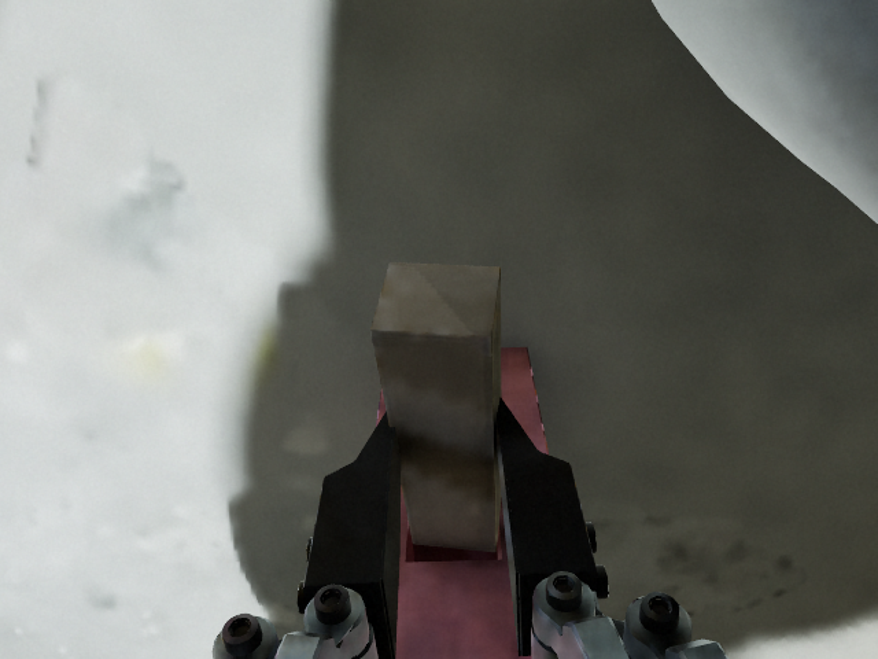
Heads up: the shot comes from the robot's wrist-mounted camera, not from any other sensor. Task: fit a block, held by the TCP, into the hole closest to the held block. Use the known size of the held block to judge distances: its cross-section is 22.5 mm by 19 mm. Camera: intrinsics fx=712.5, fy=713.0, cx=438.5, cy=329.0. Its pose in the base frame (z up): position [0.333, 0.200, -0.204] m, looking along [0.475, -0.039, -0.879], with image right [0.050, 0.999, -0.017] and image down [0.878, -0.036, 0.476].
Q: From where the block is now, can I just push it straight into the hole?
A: No. Swing the block's rear end 18.0° further from the camera, pivoting on its leading end. Turn it 8.7° anticlockwise, as seen from its rear end. Shift the block 1.6 mm to the left. Then guide it straight in.
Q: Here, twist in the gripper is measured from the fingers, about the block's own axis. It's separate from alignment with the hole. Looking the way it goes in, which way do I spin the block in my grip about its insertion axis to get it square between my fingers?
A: Counterclockwise
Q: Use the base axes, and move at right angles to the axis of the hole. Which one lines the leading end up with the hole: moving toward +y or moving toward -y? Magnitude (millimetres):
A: 1.6 mm -y
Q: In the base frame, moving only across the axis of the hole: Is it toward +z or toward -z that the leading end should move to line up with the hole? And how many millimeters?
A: 0.7 mm +z
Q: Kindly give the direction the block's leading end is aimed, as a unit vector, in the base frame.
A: [0.95, 0.01, -0.31]
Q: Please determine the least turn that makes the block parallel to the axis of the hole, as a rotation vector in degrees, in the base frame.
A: [0, -18, -1]
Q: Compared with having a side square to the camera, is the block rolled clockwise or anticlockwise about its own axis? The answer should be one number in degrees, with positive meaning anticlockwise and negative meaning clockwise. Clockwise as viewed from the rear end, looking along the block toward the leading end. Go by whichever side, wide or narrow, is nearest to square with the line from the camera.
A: -12.0
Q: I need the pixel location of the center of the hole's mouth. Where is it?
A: (453, 530)
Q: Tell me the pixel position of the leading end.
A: (458, 516)
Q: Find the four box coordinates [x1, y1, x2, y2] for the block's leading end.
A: [412, 482, 502, 553]
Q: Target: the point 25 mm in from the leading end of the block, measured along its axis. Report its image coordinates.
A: (453, 466)
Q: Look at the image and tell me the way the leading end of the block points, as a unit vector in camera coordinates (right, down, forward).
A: [0.07, 0.69, 0.72]
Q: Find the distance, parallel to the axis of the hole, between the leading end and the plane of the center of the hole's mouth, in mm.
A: 4.4 mm
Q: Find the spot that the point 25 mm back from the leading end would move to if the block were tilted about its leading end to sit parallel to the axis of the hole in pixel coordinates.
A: (454, 443)
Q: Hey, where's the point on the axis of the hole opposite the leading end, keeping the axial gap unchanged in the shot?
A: (452, 518)
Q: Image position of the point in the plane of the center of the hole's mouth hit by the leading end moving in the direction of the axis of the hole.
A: (458, 528)
